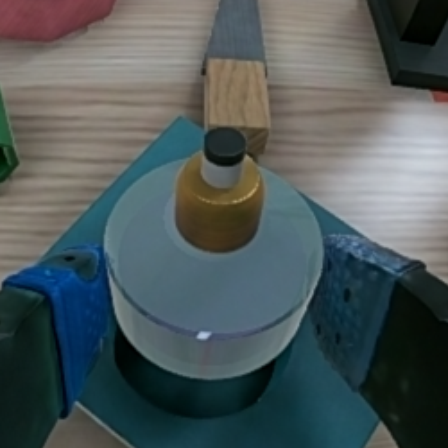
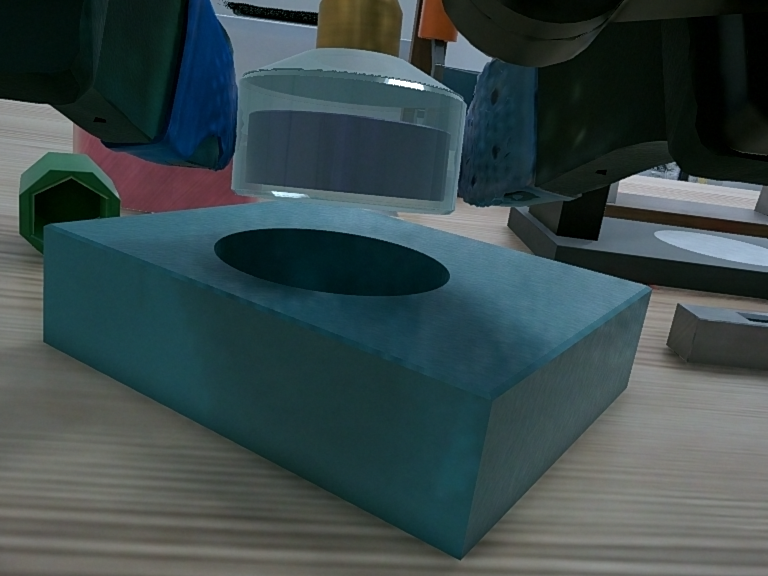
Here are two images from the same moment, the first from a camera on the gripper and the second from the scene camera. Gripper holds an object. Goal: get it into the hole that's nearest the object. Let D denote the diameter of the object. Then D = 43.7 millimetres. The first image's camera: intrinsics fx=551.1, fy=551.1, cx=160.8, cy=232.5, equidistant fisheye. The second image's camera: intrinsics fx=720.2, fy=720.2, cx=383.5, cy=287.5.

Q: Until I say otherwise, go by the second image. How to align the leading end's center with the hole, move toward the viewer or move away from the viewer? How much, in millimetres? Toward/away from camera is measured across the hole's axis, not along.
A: 5 mm toward
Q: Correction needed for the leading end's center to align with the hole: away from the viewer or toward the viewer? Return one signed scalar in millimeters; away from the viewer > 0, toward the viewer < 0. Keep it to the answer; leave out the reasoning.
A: -5
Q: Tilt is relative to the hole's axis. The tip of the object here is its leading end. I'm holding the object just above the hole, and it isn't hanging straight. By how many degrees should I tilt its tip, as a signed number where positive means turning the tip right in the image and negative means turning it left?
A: -2°
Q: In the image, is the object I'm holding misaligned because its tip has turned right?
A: Yes
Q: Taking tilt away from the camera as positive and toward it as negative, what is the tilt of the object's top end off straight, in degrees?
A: +9°
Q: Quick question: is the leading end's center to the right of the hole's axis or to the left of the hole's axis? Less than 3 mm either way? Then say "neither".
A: neither
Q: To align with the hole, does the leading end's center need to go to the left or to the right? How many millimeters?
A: 1 mm left
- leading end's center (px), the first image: [208, 290]
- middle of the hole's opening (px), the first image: [202, 325]
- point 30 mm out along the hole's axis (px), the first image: [215, 280]
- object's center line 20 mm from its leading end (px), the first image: [214, 240]
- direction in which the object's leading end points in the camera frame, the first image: [0.01, 0.58, 0.81]
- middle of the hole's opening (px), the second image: [333, 257]
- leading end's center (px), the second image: [343, 204]
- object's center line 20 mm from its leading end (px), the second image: [353, 100]
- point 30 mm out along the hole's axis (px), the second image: [353, 99]
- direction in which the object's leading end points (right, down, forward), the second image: [-0.10, 0.99, 0.13]
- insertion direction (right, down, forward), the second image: [-0.14, 0.95, 0.29]
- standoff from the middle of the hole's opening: 10 mm
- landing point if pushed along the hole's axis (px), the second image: [338, 251]
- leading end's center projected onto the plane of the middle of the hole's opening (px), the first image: [205, 304]
